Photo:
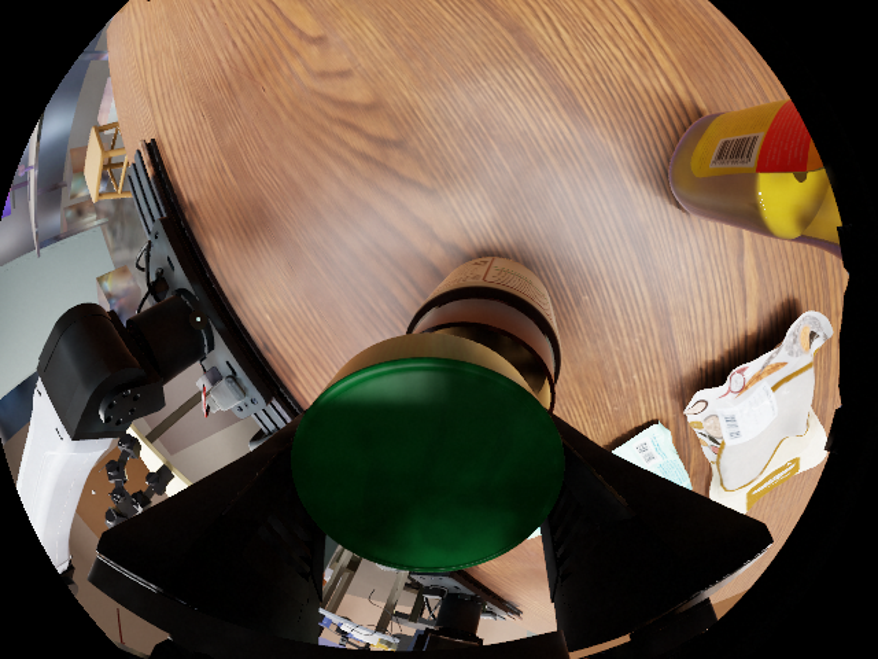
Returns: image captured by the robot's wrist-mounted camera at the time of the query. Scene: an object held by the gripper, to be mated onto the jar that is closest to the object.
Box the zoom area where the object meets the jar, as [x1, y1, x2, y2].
[220, 220, 650, 650]
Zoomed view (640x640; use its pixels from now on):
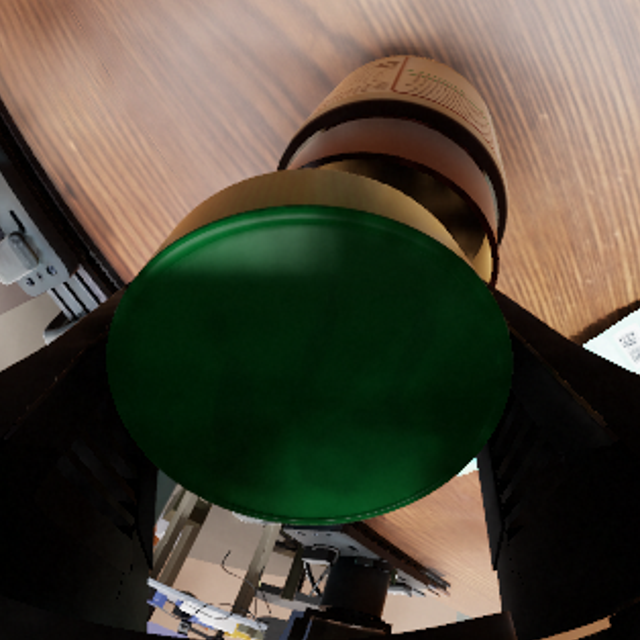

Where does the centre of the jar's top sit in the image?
[371, 268]

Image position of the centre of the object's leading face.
[310, 335]

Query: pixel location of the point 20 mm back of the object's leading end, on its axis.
[308, 397]

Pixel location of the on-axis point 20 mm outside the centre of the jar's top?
[353, 328]

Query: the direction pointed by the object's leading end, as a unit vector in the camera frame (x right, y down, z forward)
[-0.02, -0.18, 0.98]

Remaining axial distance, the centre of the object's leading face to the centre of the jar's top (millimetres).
23.2 mm

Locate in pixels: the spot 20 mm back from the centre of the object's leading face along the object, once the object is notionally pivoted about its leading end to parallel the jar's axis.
[277, 414]

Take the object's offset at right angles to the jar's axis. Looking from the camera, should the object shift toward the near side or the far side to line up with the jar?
Near side

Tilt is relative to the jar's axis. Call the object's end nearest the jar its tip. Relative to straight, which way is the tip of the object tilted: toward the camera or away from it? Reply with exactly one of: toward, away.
away

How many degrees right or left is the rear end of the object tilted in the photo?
11° right.

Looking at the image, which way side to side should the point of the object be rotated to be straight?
Right
